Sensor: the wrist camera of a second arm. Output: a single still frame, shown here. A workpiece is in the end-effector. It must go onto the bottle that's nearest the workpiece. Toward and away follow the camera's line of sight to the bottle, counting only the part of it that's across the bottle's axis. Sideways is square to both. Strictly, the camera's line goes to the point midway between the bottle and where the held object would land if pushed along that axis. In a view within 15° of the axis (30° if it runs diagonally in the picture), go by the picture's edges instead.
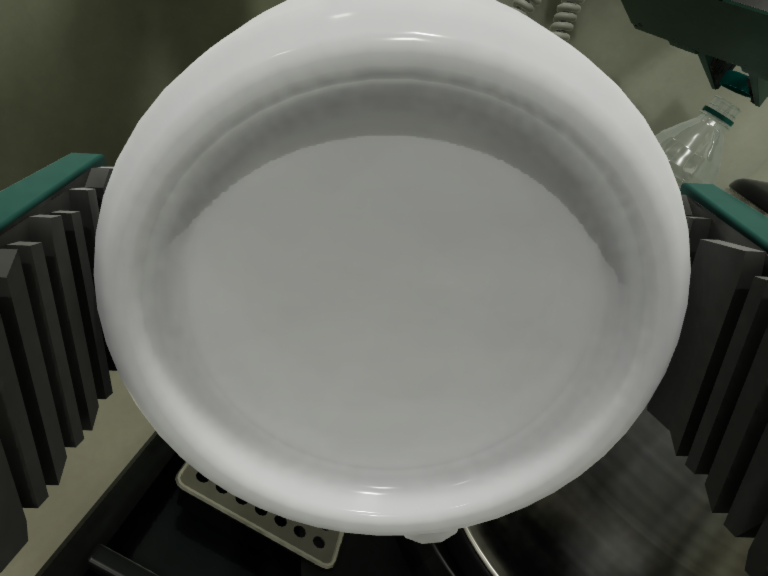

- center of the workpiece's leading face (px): (736, 90)
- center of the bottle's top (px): (728, 102)
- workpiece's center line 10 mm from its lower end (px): (743, 79)
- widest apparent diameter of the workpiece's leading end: 38 px
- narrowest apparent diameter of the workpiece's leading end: 5 px
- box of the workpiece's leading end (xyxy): [718, 82, 753, 98]
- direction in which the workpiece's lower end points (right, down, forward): [-0.41, 0.84, 0.35]
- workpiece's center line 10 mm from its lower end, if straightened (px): (744, 80)
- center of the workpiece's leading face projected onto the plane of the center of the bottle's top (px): (727, 101)
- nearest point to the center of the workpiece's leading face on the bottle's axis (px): (737, 91)

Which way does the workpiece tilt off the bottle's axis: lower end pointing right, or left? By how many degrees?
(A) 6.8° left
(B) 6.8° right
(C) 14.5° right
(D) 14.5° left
B

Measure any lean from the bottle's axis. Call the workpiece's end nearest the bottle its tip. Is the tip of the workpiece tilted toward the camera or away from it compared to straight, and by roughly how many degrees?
Toward the camera, 2.1°
